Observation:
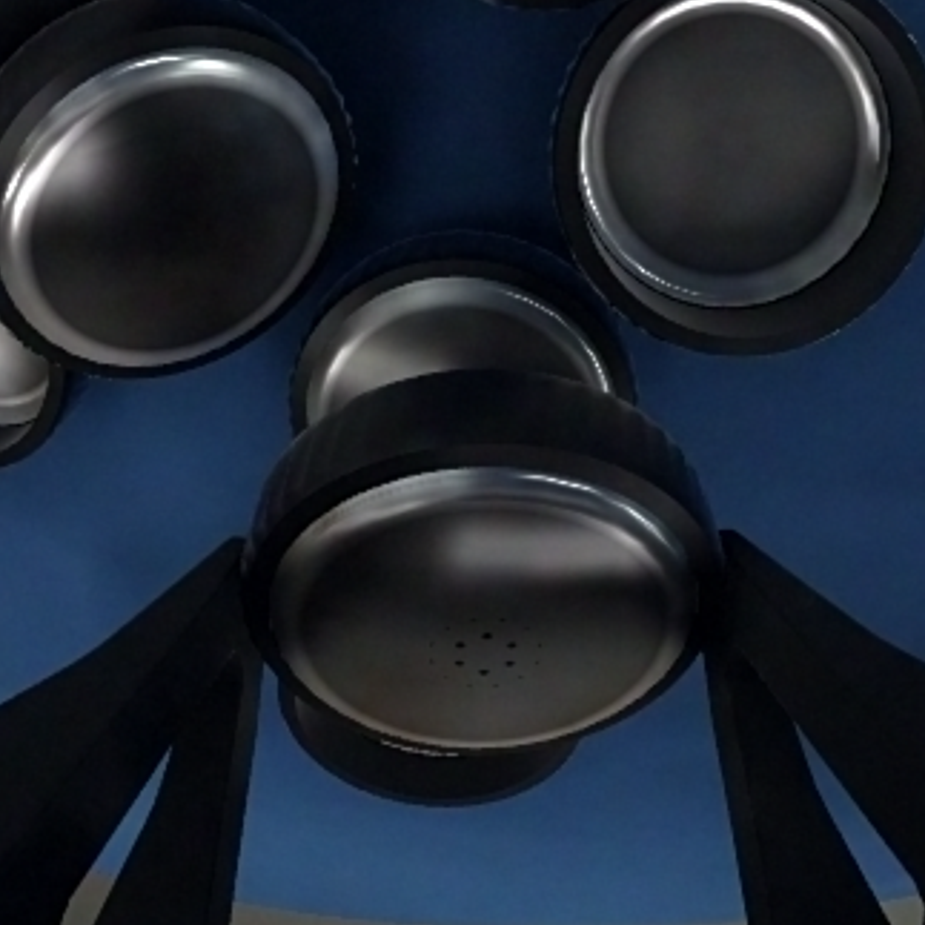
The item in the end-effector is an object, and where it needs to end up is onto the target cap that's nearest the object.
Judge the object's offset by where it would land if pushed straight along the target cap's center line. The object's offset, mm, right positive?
4.8 mm
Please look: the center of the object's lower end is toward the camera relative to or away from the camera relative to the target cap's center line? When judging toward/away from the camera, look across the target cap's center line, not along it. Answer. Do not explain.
Away
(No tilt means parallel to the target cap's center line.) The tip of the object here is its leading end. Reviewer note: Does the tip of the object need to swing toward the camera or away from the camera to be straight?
The tip needs to swing 7° away from the camera.
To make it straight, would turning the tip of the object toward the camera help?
No
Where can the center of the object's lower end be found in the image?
(481, 555)
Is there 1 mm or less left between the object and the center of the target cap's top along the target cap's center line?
No
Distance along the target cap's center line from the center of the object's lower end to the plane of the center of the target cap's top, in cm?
2.77 cm
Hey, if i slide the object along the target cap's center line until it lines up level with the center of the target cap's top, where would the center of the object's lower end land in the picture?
(488, 449)
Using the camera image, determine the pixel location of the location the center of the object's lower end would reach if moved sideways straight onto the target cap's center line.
(444, 539)
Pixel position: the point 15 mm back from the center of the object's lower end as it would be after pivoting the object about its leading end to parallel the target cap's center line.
(475, 633)
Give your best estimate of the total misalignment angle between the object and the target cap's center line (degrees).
9°
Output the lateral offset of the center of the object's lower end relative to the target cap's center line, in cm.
0.51 cm
